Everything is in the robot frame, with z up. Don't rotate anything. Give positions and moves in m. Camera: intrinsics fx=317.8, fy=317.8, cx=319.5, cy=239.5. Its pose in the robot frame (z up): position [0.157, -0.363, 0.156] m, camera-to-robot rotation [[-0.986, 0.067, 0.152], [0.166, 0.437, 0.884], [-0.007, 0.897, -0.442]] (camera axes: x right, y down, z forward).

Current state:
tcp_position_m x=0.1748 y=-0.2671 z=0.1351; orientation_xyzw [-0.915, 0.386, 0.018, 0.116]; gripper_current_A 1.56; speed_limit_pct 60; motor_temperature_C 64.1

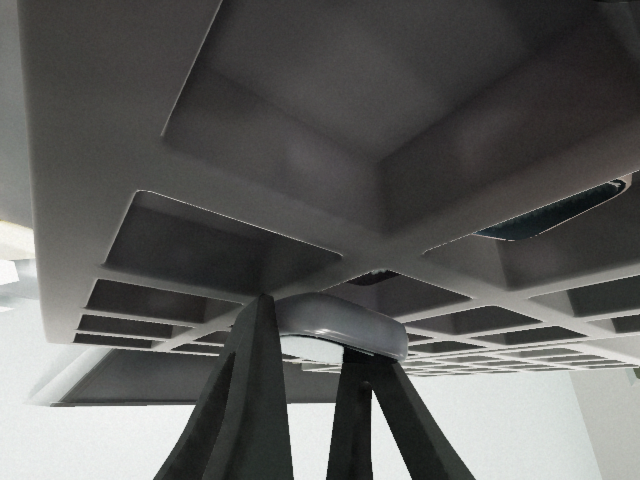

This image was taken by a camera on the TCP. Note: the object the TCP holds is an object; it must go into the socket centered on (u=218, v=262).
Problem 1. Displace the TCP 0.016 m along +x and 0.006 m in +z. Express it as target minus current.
x=0.0160 y=0.0000 z=0.0060
